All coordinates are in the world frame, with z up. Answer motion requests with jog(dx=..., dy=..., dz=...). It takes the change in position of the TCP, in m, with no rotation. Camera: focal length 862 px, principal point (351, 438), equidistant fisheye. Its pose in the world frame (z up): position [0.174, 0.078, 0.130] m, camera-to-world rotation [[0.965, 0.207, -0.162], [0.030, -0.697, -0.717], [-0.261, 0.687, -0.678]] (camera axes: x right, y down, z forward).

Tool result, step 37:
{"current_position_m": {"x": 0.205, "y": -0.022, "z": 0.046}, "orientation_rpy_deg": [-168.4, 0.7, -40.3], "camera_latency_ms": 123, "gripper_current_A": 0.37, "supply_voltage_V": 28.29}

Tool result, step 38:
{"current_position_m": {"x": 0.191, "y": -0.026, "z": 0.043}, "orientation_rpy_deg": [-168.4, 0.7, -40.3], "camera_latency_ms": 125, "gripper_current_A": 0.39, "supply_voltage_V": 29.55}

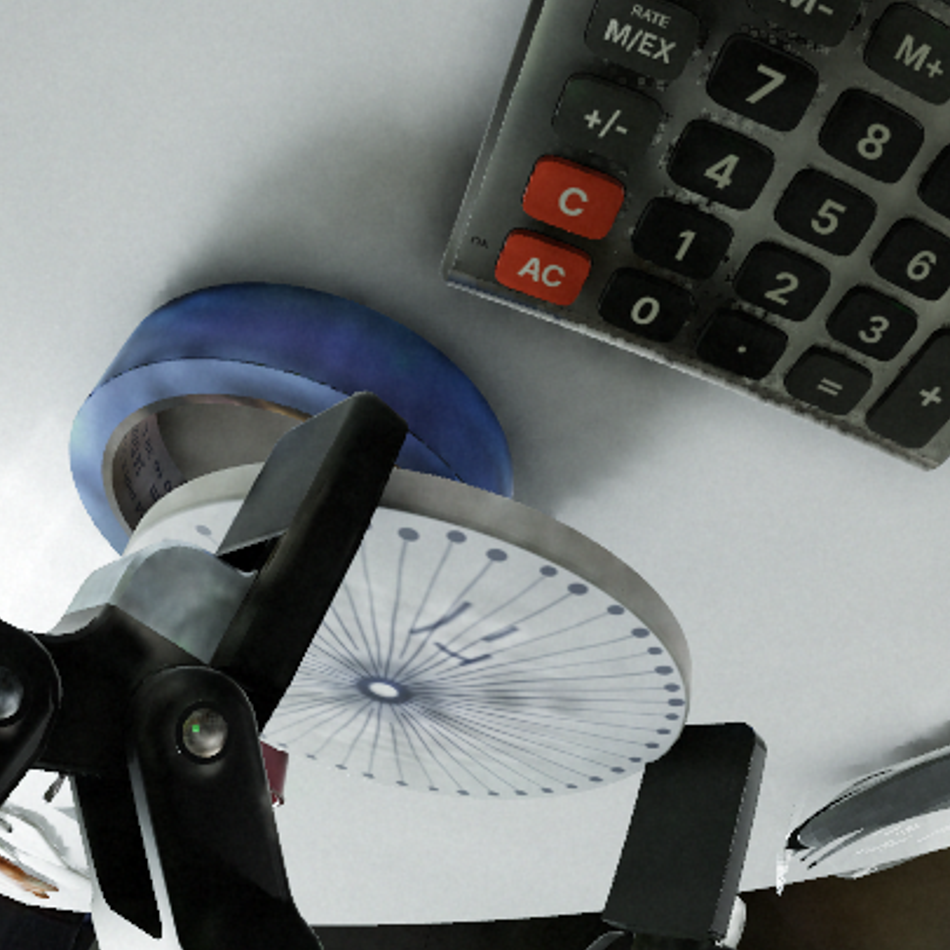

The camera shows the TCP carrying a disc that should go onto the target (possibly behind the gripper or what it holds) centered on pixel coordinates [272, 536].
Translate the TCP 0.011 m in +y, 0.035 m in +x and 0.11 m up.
jog(dx=0.035, dy=0.011, dz=0.110)
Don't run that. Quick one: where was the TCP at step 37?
{"x": 0.205, "y": -0.022, "z": 0.046}
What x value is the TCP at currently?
0.191 m
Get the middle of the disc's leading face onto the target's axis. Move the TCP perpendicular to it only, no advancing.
jog(dx=-0.033, dy=-0.012, dz=0.000)
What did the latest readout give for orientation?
[-168.4, 0.7, -40.3]
